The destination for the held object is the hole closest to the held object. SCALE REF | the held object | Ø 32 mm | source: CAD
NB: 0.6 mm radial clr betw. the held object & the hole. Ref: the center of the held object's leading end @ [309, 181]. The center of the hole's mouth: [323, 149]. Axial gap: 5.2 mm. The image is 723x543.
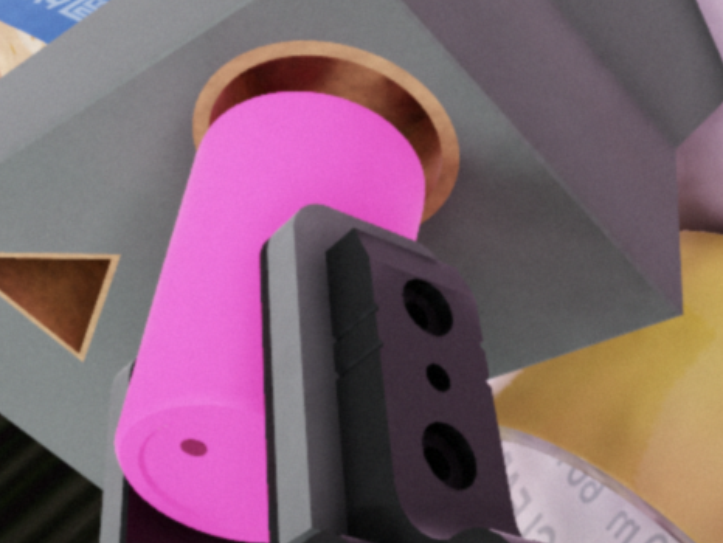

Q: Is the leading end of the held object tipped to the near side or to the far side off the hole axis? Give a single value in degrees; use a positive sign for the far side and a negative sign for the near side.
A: 1
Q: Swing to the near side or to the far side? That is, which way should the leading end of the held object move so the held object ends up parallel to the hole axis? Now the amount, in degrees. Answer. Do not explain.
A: 1 deg to the near side
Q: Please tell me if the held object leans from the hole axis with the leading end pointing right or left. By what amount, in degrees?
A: 2 deg left
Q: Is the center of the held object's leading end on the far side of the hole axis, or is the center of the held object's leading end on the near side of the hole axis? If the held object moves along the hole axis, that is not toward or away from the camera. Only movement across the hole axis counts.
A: far side
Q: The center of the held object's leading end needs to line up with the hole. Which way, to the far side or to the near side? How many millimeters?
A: 1.6 mm to the near side
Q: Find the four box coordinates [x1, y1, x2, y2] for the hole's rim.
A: [208, 55, 441, 232]
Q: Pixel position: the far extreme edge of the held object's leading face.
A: [287, 256]
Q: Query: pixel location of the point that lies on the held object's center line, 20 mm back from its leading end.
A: [284, 290]
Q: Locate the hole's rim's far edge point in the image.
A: [300, 227]
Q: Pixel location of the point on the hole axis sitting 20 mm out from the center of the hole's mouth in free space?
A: [293, 253]
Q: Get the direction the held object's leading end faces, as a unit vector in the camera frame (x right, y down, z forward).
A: [0.18, -0.64, 0.75]
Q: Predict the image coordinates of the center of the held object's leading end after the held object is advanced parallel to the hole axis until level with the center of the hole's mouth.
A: [316, 155]
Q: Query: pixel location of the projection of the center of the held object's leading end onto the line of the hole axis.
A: [316, 174]
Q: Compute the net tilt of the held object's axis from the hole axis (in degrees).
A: 2
